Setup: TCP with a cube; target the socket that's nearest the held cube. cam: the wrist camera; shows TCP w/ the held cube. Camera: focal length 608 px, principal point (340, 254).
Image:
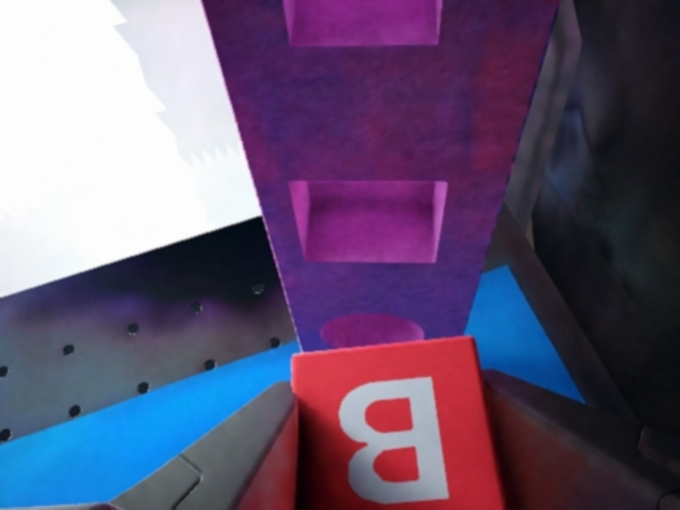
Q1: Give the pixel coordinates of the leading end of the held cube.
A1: (386, 374)
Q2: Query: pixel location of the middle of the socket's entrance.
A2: (368, 225)
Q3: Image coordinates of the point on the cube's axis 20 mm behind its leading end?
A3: (398, 490)
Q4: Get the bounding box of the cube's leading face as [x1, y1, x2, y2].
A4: [290, 333, 475, 406]
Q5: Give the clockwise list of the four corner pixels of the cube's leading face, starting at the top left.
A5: (290, 352), (475, 333), (464, 392), (317, 406)
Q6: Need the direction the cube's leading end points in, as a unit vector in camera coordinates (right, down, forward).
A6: [-0.06, -0.85, 0.52]
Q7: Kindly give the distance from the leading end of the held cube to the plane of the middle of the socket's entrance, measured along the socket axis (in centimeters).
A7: 3.54 cm
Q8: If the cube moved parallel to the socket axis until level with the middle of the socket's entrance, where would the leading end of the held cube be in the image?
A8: (387, 214)
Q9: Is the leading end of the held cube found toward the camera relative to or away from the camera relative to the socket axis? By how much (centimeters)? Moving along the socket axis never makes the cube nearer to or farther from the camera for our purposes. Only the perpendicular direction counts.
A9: toward, 0.45 cm
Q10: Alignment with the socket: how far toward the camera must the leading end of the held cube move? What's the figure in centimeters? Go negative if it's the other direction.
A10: -0.45
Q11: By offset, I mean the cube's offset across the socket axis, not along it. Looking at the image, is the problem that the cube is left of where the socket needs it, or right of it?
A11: It's right of it.
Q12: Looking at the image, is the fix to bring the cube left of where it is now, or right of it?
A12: The fix is to bring it left.
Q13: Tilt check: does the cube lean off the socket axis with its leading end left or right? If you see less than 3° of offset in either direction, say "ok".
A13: left
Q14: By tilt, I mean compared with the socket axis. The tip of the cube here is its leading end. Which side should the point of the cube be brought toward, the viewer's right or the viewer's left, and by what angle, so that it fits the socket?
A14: The viewer's right, 6.2°
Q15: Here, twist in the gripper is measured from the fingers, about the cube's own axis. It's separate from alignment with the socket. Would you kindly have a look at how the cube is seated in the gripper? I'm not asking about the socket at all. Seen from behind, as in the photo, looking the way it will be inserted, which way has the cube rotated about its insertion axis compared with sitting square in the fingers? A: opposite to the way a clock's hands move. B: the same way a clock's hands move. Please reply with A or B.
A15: A
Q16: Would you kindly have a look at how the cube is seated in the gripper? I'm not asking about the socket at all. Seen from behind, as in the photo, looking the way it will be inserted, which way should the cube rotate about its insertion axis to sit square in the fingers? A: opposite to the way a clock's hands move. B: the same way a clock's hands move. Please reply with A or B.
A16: B
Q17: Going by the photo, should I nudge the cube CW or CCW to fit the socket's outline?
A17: Nudge it 3.6° CW.
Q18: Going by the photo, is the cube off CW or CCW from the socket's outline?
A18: It's off 3.6° CCW.
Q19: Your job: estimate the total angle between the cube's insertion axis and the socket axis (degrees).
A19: 6.2°
